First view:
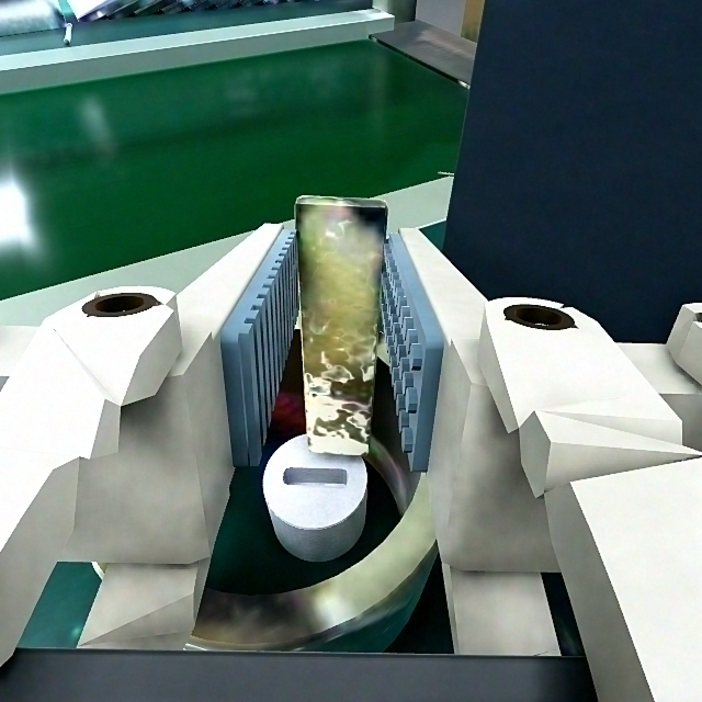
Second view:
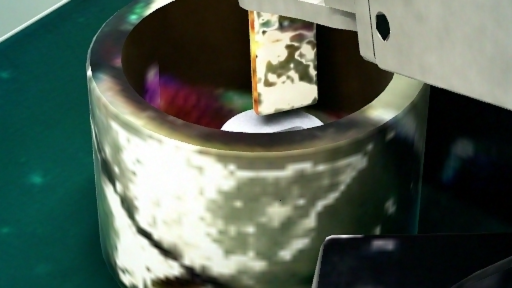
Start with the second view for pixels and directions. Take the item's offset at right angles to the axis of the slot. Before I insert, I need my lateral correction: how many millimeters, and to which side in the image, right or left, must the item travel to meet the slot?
3.1 mm, left

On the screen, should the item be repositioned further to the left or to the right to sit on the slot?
It should be repositioned further to the left.

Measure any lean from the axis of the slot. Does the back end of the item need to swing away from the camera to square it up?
No

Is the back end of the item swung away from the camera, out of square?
Yes

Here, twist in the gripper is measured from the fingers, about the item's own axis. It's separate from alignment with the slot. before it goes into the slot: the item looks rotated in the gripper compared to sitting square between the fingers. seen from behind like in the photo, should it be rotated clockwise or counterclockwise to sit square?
counterclockwise

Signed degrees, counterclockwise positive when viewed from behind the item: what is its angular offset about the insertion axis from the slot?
-2

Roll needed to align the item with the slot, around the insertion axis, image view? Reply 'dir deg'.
ccw 2

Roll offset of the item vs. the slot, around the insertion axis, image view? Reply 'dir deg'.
cw 2

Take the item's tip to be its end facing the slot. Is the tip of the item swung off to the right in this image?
Yes.

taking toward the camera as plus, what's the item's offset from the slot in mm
-9.6 mm

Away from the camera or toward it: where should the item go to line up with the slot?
Toward it

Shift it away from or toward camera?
Toward
